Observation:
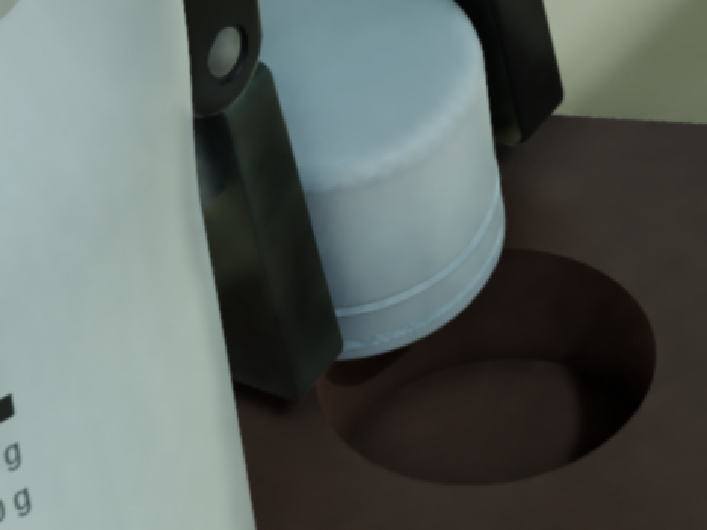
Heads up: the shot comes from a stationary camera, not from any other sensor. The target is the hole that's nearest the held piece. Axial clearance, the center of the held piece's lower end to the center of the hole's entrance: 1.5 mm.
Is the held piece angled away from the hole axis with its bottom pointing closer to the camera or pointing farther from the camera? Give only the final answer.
Farther

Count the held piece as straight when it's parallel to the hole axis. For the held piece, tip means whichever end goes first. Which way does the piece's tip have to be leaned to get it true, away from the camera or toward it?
Toward

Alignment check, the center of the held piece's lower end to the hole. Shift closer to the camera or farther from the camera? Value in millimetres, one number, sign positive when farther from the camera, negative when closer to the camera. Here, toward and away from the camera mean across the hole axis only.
-18

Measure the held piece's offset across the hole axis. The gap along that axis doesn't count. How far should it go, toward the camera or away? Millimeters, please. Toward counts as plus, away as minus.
+18 mm
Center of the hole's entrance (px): (484,364)
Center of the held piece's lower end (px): (343,242)
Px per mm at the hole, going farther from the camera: 7.2
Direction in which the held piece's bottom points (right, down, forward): [0.16, 0.64, 0.76]
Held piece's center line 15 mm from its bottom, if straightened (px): (326,122)
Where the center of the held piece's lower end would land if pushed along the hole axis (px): (345,253)
